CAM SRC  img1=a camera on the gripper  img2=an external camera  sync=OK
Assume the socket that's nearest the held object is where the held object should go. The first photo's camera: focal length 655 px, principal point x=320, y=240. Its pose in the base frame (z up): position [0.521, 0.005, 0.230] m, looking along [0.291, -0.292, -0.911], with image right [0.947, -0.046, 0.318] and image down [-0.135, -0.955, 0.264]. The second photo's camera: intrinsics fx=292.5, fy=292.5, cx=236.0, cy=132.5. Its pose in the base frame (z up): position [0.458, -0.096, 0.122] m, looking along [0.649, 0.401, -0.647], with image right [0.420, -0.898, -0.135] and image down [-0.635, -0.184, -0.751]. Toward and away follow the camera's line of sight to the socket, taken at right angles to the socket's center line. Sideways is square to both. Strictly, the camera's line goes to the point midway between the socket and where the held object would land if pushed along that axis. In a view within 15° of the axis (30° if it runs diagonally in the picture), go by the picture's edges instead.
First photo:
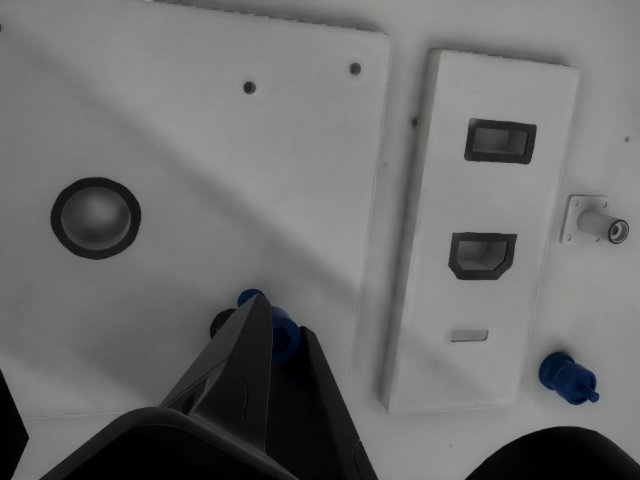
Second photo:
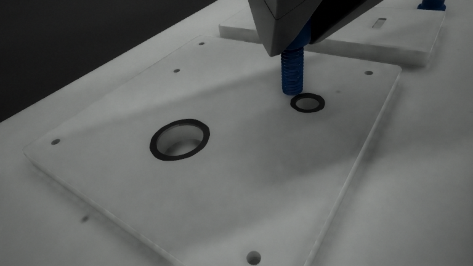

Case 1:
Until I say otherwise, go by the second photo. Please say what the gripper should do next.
Move the held object 5.8 mm right and 8.3 mm to the near side. Then guide it straight in.
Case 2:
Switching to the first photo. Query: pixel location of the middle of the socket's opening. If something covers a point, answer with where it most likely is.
x=231, y=329
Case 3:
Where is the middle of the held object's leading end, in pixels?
x=251, y=301
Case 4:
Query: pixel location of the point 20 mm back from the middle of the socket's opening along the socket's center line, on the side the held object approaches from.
x=246, y=359
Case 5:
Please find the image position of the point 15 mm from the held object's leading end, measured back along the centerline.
x=264, y=320
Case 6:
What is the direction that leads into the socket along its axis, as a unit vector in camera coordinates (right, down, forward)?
[-0.32, -0.26, 0.91]
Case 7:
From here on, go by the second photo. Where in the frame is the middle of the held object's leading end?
x=292, y=89
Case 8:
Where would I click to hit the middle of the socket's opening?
x=307, y=102
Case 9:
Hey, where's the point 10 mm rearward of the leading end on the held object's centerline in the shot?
x=292, y=67
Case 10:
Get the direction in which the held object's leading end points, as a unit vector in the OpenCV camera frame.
[0.13, 0.75, 0.64]
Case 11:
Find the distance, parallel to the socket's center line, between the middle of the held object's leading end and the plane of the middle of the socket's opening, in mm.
0.5 mm
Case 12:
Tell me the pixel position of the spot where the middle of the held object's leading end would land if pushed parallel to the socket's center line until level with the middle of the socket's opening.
x=292, y=90
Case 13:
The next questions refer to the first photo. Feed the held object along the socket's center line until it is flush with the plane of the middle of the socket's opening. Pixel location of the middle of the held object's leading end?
x=251, y=300
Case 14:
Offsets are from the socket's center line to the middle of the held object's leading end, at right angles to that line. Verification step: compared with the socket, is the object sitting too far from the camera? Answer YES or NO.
NO
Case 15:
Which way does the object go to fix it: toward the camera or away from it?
Away from the camera, 4.8 mm.
